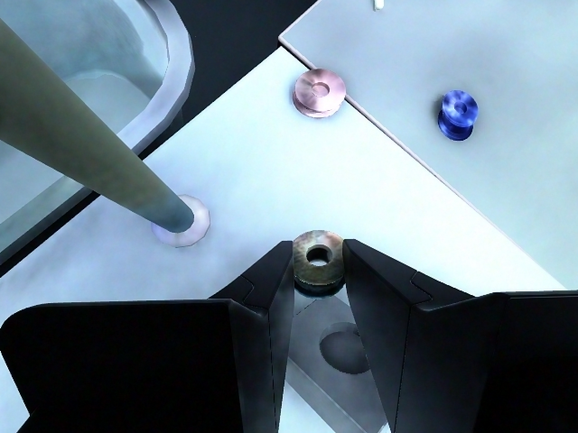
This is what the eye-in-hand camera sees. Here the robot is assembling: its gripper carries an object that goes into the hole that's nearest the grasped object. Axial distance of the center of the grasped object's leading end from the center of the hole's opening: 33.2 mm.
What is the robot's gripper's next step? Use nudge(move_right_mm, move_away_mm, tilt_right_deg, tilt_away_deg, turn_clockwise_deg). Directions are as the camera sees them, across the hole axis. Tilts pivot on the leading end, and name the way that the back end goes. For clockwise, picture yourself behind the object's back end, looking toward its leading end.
nudge(16.9, -4.4, 3, 18, 0)
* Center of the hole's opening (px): (348, 346)
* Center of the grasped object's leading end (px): (317, 271)
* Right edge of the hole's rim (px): (378, 353)
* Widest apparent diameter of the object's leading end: 60 px
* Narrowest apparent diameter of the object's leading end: 52 px
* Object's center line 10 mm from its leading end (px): (317, 257)
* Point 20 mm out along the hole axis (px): (355, 314)
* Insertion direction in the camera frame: [-0.04, 0.83, 0.55]
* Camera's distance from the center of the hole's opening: 14.4 cm
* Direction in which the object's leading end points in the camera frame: [0.09, 0.64, 0.77]
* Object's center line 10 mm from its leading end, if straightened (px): (319, 251)
